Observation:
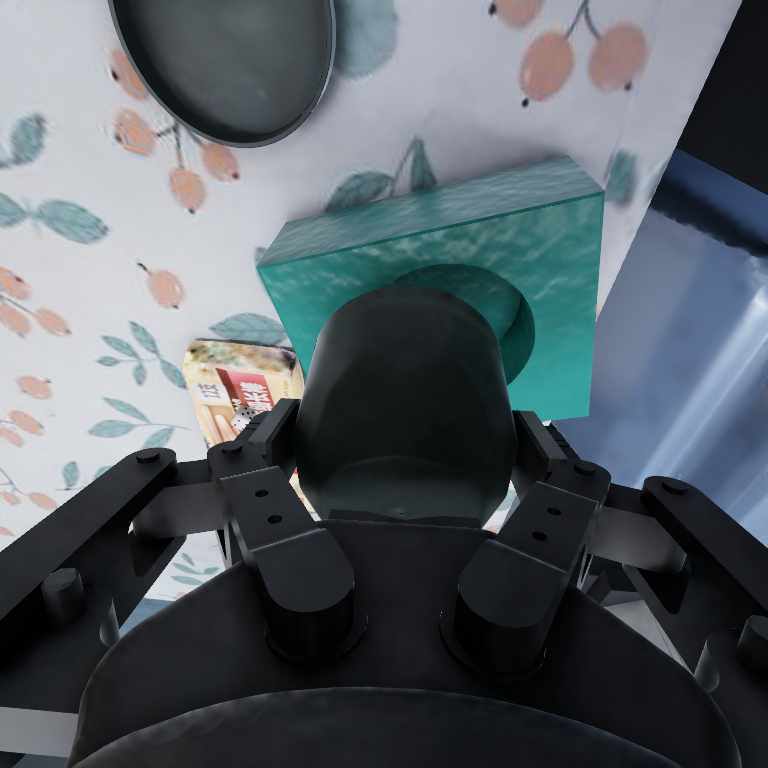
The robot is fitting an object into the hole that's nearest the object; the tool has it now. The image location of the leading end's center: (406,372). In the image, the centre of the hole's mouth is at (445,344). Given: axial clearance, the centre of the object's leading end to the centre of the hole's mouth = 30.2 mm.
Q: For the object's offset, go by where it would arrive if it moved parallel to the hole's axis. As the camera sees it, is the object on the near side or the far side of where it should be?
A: the near side
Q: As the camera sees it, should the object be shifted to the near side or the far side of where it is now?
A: the far side
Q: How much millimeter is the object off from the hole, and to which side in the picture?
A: 17.2 mm to the left
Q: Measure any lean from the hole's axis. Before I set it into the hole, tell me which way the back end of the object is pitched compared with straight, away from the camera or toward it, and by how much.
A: Toward the camera by 3°
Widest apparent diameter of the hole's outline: 176 px
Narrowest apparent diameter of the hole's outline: 142 px
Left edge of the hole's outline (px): (359,346)
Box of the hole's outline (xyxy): [359, 263, 534, 407]
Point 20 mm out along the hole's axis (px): (447,371)
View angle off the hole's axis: 36°
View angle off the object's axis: 36°
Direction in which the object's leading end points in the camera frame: [0.06, -0.61, 0.79]
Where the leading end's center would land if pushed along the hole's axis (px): (408,331)
